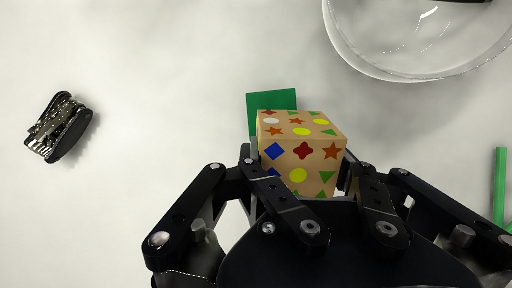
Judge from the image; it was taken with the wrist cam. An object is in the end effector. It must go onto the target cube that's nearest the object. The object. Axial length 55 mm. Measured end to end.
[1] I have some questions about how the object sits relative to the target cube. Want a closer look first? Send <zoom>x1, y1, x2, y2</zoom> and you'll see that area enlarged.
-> <zoom>220, 50, 380, 210</zoom>
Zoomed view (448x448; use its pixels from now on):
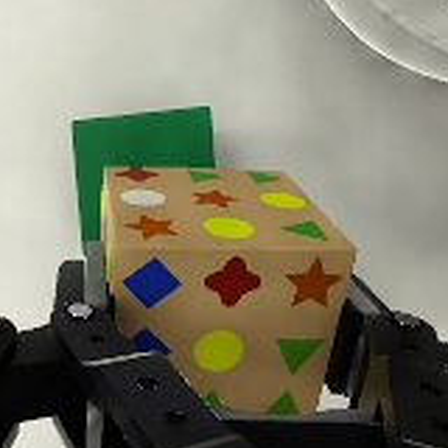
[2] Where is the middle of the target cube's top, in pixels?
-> [145, 183]
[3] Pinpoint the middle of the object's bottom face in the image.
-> [185, 247]
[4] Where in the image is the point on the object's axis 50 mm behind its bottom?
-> [216, 338]
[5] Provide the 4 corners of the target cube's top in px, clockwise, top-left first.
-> [69, 119], [211, 103], [222, 247], [82, 258]
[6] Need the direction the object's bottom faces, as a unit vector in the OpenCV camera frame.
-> [-0.02, -0.46, 0.89]
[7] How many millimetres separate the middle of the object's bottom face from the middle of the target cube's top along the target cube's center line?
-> Unclear from nearly end-on: probably 4 to 25 mm. A look from the side would settle it.
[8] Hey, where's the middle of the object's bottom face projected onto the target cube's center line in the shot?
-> [142, 180]
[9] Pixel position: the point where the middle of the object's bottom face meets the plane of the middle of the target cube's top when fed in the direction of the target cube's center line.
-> [184, 244]
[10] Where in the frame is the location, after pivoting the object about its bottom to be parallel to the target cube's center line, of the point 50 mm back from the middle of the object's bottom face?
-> [190, 259]
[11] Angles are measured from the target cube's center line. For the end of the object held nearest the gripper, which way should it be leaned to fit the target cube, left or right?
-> left
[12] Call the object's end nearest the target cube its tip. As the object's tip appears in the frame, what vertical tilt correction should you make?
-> Tip tilted down
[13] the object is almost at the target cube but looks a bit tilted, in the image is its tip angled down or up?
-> its tip is angled up.
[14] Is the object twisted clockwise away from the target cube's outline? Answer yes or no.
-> Yes
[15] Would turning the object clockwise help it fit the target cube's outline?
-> No.
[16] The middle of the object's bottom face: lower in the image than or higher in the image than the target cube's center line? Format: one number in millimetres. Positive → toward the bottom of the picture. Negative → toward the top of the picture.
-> +21
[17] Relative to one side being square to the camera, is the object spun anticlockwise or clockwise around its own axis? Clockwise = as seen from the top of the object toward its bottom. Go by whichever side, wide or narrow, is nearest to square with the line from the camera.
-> clockwise
